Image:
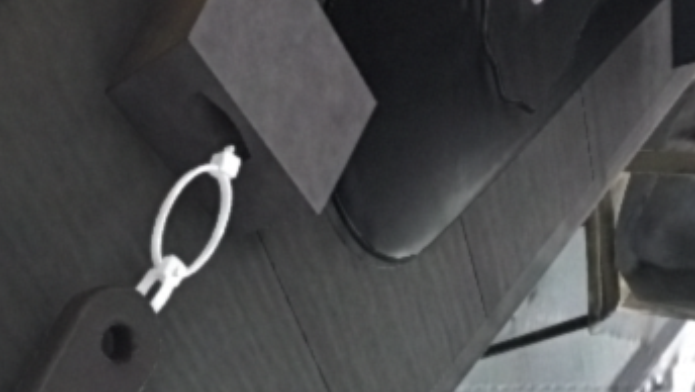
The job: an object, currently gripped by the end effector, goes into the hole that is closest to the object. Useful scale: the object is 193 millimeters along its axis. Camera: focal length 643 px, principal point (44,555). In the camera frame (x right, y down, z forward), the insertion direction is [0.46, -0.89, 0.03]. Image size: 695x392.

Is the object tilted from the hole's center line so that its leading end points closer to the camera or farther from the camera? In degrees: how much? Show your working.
Leading end at (233,151)
50 mm back along its center line: (107,363)
If it were straight, that would be at (123,365)
The difference has a component of 7.4 px farther from the camera
At about 1.67 px/mm, that's 7.4 / 1.67 = 4.4 mm
Its tail end leans asin(4.4 / 50) = 5° that way, so its leading end points closer to the camera
Answer: 5° closer
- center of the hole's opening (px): (219,128)
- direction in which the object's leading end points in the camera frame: [0.51, -0.86, -0.05]
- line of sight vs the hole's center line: 53°
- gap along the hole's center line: 2.8 mm
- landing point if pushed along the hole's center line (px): (239,139)
